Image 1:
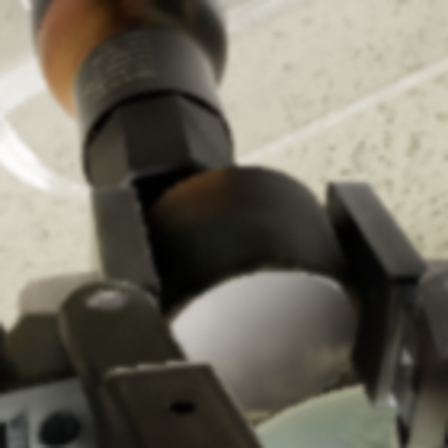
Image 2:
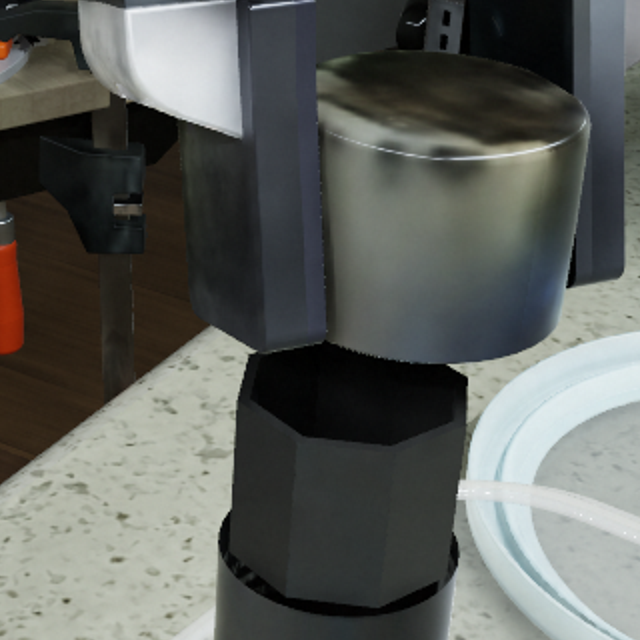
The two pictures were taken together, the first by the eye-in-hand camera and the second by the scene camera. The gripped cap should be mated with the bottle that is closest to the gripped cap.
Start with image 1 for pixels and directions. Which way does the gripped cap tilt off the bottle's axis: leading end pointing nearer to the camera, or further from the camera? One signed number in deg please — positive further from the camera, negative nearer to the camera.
0

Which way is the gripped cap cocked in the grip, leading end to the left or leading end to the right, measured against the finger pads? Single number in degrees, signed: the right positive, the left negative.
-1

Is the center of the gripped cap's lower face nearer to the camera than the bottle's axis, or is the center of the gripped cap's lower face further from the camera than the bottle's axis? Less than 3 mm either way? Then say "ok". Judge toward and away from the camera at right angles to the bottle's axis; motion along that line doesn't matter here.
ok

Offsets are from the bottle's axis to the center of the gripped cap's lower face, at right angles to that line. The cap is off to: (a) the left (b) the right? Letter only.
b

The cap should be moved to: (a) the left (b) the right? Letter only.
a

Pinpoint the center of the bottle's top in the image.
(173, 225)

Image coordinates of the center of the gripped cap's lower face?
(231, 246)

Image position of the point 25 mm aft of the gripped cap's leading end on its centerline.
(258, 350)

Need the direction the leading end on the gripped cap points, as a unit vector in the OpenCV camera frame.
[-0.04, -0.56, 0.83]

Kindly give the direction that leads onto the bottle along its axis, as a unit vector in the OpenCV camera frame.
[-0.04, -0.56, 0.83]

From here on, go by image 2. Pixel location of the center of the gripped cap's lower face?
(416, 297)

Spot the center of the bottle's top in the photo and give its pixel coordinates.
(354, 388)

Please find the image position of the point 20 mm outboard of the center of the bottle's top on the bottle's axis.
(369, 233)

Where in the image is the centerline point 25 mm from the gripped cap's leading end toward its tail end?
(439, 95)

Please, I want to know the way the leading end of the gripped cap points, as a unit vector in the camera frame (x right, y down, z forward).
[-0.06, 0.86, 0.51]

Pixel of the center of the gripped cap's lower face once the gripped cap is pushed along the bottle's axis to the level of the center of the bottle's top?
(408, 366)

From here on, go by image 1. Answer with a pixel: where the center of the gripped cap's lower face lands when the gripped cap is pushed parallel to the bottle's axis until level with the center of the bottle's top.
(222, 212)
